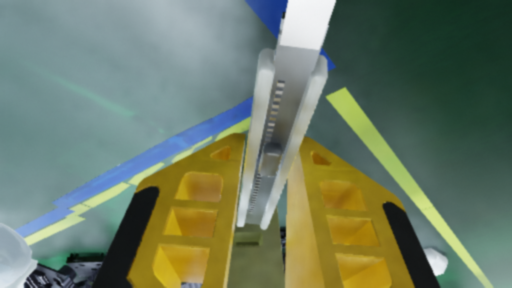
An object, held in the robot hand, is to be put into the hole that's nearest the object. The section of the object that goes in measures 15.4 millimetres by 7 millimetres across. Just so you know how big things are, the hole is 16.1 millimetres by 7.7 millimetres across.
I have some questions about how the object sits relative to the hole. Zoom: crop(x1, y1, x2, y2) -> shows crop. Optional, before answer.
crop(160, 150, 290, 280)
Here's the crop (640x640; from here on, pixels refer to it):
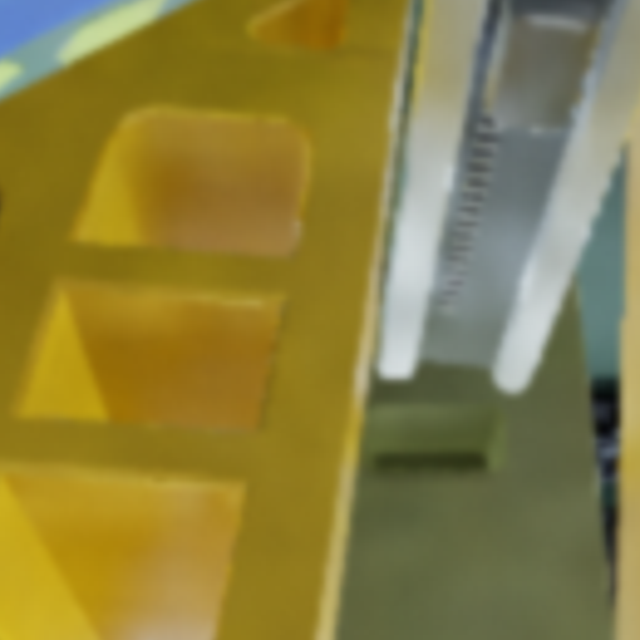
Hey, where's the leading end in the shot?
[454, 355]
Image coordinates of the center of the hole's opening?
[435, 437]
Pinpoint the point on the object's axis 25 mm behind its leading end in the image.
[476, 270]
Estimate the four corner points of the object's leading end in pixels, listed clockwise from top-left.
[382, 313], [531, 329], [526, 397], [375, 381]
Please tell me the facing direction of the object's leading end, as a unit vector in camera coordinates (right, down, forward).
[-0.09, 0.49, 0.87]
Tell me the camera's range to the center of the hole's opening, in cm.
20.4 cm
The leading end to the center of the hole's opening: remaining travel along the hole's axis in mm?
23 mm
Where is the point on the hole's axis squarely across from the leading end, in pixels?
[456, 355]
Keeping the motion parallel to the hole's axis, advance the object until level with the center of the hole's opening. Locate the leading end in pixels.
[432, 438]
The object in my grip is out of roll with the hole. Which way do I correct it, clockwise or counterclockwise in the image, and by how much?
Counterclockwise, by 8°.
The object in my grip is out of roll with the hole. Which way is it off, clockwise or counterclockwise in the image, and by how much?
Clockwise, by 8°.
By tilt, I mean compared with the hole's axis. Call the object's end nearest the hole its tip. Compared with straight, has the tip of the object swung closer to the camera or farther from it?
farther
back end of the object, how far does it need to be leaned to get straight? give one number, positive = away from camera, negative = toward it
+6°
